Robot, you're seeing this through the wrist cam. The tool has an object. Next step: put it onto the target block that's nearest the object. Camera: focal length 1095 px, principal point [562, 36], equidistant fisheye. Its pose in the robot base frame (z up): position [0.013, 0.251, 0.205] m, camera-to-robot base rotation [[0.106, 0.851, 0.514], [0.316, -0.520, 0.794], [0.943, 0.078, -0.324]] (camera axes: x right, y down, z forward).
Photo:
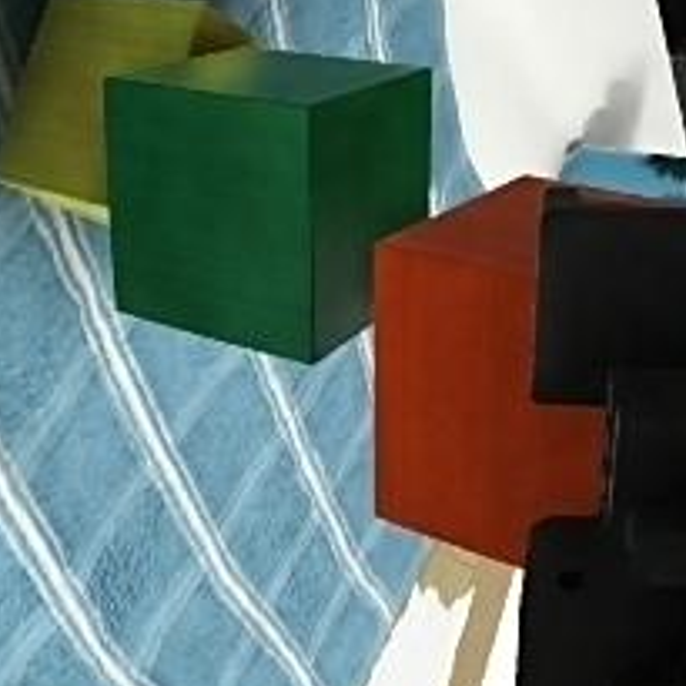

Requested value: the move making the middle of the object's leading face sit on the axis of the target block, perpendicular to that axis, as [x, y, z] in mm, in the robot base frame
[-4.7, 25.1, 0.0]
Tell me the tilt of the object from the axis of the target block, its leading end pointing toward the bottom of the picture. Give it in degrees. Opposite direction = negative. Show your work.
Leading end at [451, 337]
10 mm back along its center line: [501, 350]
If it were straight, that would be at [503, 347]
The difference has a component of 3.5 px toward the bottom of the picture
At about 5.7 px/mm, that's 3.5 / 5.7 = 0.6 mm
Its tail end leans asin(0.6 / 10) = 3° that way, so its leading end points toward the top of the picture
Final answer: -3
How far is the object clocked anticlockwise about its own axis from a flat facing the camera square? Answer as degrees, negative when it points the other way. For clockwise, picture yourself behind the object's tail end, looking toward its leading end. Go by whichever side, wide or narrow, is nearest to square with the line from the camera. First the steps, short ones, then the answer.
Across its leading end, its midline runs from [448, 458] to [455, 203]
Square to the camera, that would run from [414, 471] to [488, 203]
So it's rolled about 27° anticlockwise
Final answer: 27
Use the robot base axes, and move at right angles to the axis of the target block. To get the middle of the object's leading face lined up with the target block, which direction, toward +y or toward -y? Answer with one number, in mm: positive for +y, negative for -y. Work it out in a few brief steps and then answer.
Move toward the bottom of the picture ≈ -21.6 mm, along [0.68, -0.73, 0.00]
Move away from the viewer ≈ 13.7 mm, along [0.73, 0.68, 0.00]
y: -21.6 × -0.73 + 13.7 × 0.68 = 25.1 mm
Final answer: 25.1
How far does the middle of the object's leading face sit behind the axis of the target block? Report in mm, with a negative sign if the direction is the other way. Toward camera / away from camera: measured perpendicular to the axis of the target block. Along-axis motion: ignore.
-13.7
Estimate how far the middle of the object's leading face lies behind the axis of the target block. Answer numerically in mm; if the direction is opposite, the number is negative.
-13.7
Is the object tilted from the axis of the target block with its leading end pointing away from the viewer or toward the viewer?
away
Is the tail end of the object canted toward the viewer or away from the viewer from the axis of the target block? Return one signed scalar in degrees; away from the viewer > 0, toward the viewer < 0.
-5
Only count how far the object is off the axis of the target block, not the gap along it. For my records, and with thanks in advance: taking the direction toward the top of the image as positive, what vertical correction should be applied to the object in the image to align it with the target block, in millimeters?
+21.6 mm
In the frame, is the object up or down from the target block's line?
It's down from the line in the frame.
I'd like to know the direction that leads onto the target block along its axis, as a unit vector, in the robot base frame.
[0.00, 0.00, -1.00]
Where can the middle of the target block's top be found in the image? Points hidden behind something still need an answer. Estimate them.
[377, 207]
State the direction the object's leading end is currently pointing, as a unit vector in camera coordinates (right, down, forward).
[-0.90, -0.11, 0.42]
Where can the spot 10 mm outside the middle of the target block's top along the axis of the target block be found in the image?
[422, 215]
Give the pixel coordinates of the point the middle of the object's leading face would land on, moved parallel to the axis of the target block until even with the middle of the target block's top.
[324, 311]
